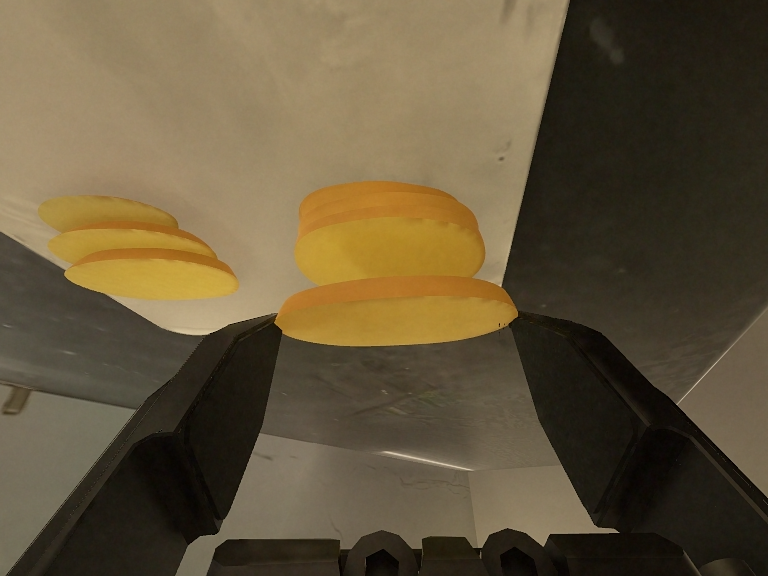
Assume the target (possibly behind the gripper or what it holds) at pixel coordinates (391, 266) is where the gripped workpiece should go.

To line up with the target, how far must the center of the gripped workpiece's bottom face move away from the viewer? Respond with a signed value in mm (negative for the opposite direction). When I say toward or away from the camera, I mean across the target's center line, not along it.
+13.4

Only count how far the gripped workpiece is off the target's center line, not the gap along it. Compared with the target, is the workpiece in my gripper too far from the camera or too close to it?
It's too close to the camera.

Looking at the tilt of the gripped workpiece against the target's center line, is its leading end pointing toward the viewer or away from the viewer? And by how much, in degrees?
10° toward

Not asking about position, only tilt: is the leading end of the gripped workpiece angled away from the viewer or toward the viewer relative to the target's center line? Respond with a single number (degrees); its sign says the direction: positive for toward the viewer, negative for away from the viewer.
+10

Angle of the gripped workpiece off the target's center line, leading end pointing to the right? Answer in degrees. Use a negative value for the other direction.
0
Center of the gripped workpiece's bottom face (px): [395, 308]
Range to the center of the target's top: 13.3 cm
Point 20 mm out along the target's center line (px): [393, 311]
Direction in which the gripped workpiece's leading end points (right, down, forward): [-0.04, -0.93, 0.38]
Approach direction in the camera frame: [-0.03, -0.85, 0.53]
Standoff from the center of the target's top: 26.2 mm
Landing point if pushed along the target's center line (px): [391, 243]
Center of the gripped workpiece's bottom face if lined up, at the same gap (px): [394, 327]
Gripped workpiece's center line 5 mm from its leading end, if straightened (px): [396, 323]
